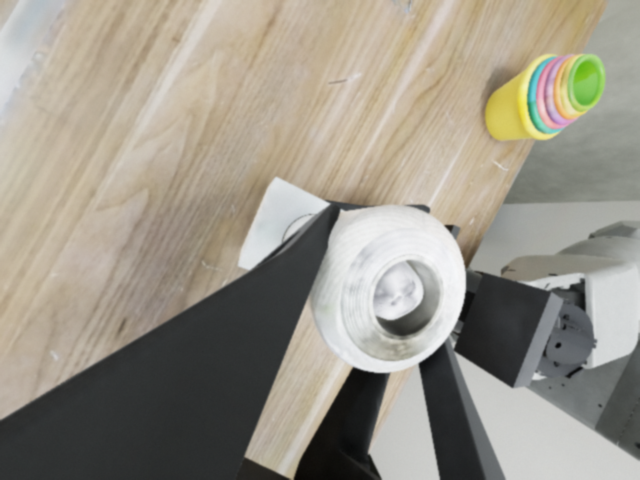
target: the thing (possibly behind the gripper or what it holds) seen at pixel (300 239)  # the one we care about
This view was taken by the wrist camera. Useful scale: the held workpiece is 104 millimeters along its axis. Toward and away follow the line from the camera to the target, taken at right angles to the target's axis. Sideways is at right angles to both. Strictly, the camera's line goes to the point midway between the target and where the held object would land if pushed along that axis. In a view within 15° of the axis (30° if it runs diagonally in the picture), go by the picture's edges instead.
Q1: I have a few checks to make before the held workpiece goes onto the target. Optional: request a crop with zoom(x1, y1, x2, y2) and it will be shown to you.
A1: zoom(140, 110, 470, 440)
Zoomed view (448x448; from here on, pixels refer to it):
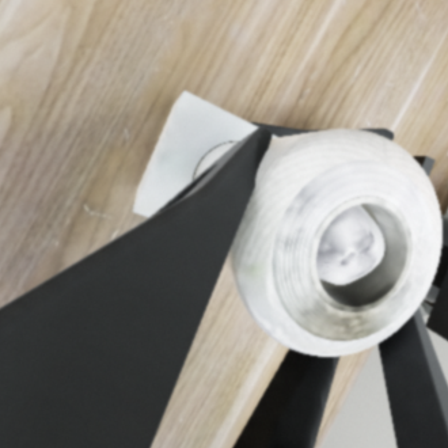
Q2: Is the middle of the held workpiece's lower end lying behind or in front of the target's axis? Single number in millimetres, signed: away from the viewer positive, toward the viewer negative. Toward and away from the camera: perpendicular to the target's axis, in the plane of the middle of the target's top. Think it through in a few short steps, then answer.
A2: Leading end at [236, 186], target at [217, 175]
Gap along the axis ≈ 2.7 mm
Pushed straight on, it lands at [235, 185]
Its miss has a component of 20.1 px away from the viewer
Scale that way ≈ 1.79 px/mm
Offset = 20.1 / 1.79 = 11.2 mm
=> +11.2
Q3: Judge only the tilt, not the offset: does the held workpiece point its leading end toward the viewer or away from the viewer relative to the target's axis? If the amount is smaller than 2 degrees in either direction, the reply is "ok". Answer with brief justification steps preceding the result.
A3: Leading end at [236, 186]
50 mm back along its center line: [268, 203]
If it were straight, that would be at [274, 208]
The difference has a component of 7.5 px toward the viewer
At about 2.43 px/mm, that's 7.5 / 2.43 = 3.1 mm
Its tail end leans asin(3.1 / 50) = 4° that way, so its leading end points away from the viewer
=> away
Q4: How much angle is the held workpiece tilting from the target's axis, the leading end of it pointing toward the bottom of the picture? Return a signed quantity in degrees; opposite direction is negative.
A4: 0
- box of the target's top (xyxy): [131, 89, 292, 250]
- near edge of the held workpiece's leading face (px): [197, 163]
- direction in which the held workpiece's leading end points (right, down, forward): [-0.26, -0.10, 0.96]
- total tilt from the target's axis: 4 degrees
